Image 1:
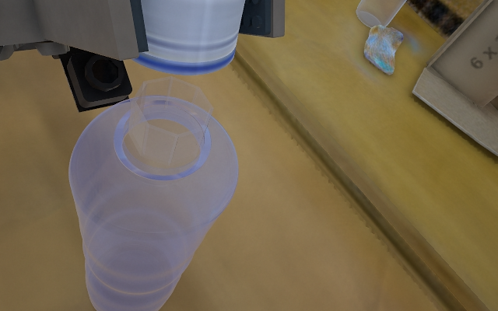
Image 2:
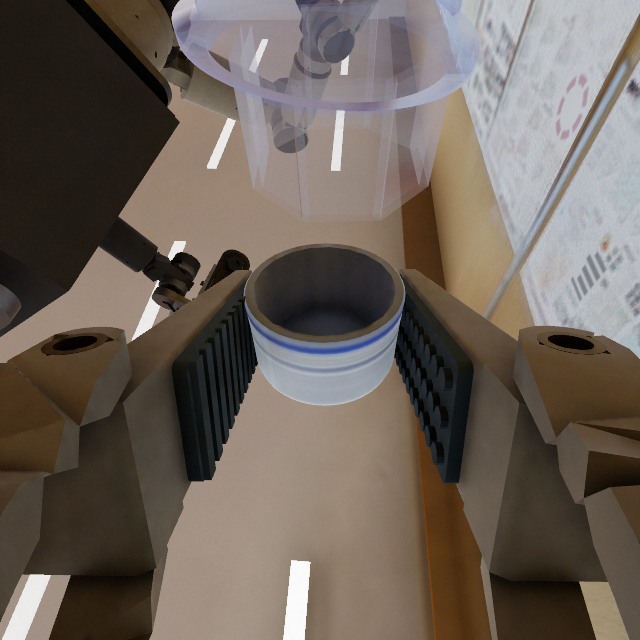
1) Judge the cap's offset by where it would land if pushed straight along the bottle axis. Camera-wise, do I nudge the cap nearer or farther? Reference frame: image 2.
farther
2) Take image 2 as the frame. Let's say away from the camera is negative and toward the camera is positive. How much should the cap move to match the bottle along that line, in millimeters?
-2.0 mm
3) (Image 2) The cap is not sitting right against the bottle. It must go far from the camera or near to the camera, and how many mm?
Far from the camera, by 2.0 mm.
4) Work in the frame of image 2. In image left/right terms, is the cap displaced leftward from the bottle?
Yes
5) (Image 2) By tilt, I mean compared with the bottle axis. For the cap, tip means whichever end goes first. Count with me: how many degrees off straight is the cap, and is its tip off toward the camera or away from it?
10.5 degrees, away from the camera.
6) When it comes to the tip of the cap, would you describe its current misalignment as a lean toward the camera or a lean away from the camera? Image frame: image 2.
Away
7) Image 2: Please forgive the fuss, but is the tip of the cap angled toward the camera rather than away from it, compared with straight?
No
